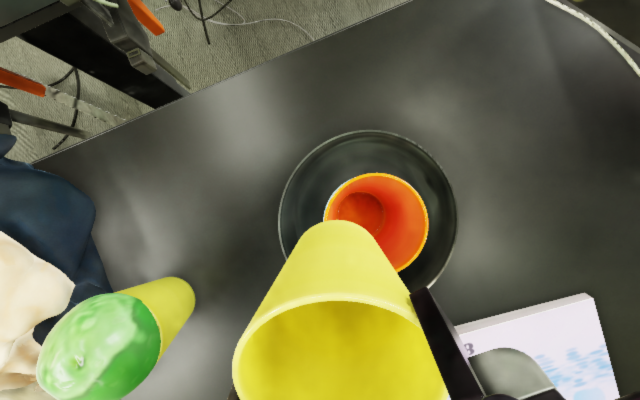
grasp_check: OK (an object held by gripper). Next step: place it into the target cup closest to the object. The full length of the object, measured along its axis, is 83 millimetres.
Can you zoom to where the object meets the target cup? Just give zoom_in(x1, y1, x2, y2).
zoom_in(130, 20, 510, 400)
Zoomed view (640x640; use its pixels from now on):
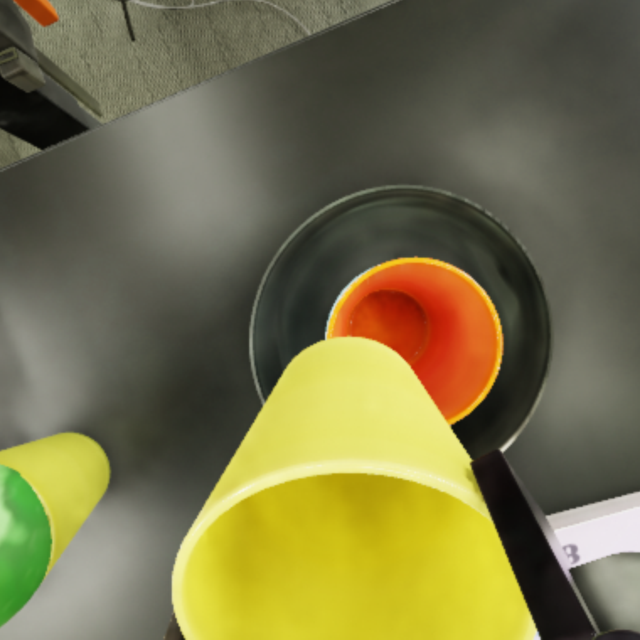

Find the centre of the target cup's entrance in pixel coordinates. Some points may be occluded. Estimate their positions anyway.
(414, 346)

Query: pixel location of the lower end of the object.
(348, 399)

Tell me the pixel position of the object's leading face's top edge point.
(348, 334)

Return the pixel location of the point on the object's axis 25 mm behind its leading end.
(349, 439)

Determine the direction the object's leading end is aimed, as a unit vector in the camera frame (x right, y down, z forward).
[0.05, -0.34, 0.94]

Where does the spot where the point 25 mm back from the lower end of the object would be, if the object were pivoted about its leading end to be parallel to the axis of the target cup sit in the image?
(352, 417)

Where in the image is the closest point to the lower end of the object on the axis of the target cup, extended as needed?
(426, 353)

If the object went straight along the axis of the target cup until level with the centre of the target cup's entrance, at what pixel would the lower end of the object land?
(345, 386)

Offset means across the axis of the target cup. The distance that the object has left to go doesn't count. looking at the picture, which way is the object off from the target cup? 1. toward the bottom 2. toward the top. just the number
1

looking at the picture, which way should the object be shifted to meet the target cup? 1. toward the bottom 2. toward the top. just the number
2

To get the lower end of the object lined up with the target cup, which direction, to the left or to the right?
Right

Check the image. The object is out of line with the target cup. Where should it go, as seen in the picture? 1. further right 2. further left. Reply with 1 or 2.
1

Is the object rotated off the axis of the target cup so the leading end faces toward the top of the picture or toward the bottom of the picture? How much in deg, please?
18° up

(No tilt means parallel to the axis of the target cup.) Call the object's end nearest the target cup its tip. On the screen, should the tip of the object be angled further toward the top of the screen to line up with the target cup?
No
